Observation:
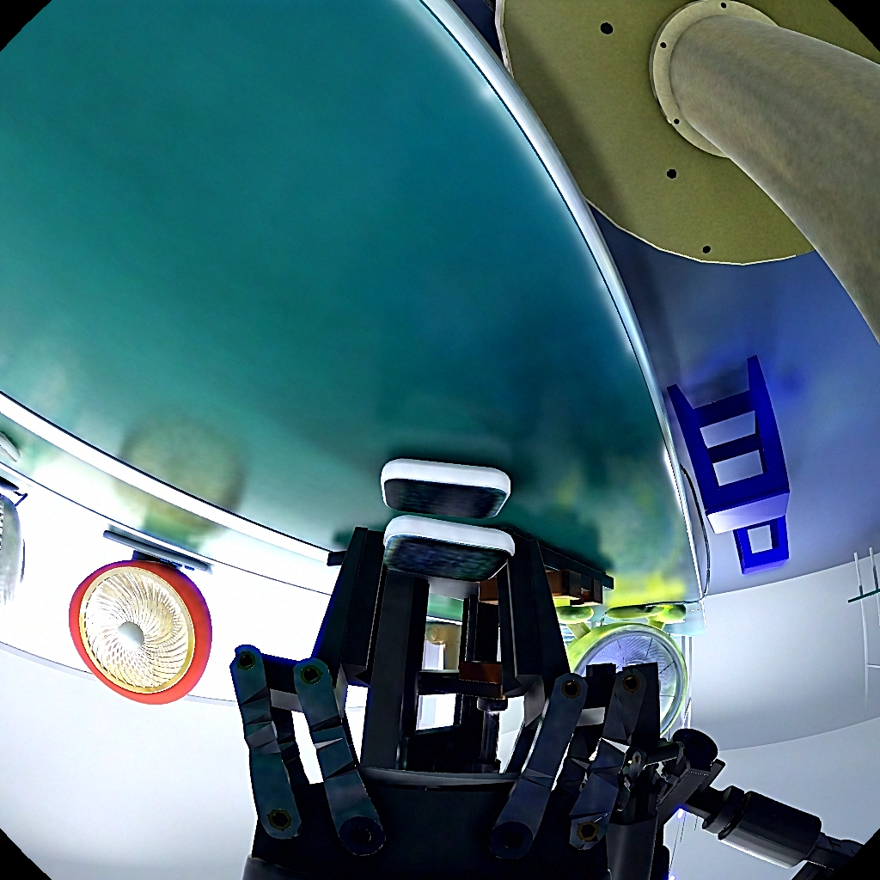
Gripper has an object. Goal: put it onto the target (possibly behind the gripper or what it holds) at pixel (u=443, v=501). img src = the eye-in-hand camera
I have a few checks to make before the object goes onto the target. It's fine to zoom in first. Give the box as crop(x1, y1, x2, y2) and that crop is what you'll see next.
crop(290, 360, 550, 620)
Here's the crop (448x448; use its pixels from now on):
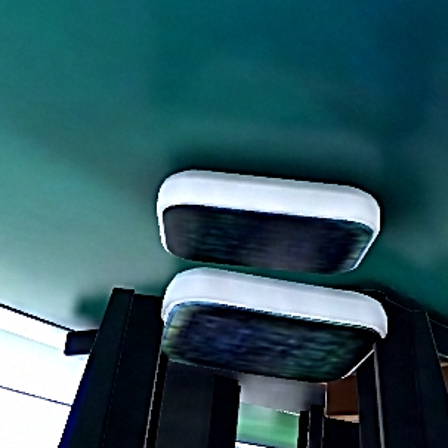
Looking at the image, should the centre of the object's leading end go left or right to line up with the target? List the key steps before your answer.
Leading end at (267,305), target at (264,244)
Gap along the axis ≈ 12.1 mm
Pushed straight on, it lands at (271,255)
Its miss has a component of 8.6 px right
Scale that way ≈ 4.38 px/mm
Offset = 8.6 / 4.38 = 2.0 mm
=> left
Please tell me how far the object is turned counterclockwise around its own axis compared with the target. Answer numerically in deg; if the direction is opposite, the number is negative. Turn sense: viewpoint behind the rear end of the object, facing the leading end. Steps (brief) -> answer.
Across its leading end, its midline runs from (178,290) to (352,318)
Matched to the target, that would run from (177,296) to (356,312)
So it's rolled about 9° clockwise
=> -9
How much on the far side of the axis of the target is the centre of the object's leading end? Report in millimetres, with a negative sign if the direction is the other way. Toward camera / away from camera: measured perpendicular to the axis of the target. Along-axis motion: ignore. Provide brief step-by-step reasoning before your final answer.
Leading end at (267,305), target at (264,244)
Gap along the axis ≈ 12.1 mm
Pushed straight on, it lands at (271,255)
Its miss has a component of 10.5 px to the far side
Scale that way ≈ 1.49 px/mm
Offset = 10.5 / 1.49 = 7.0 mm
=> 7.0
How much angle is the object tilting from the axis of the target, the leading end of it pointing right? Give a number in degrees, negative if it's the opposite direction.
-1
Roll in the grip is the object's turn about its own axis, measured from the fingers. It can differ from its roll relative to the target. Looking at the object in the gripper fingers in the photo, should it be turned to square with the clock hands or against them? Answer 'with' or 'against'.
against
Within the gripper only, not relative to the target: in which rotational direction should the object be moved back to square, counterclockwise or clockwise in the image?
Counterclockwise
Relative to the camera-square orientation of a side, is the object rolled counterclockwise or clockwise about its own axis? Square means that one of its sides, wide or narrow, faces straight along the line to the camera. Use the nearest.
clockwise
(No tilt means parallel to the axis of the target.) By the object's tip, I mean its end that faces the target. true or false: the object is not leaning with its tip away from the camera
false
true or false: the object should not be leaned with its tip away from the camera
true
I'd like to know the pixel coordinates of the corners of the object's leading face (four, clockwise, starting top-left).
(189,257), (377,289), (331,343), (169,317)
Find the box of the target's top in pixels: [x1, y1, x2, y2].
[156, 204, 377, 275]
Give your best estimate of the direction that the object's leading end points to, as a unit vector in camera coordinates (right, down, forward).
[0.06, -0.76, 0.64]
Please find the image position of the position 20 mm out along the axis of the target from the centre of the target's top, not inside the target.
(256,331)
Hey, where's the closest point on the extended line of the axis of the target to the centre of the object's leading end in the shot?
(259,296)
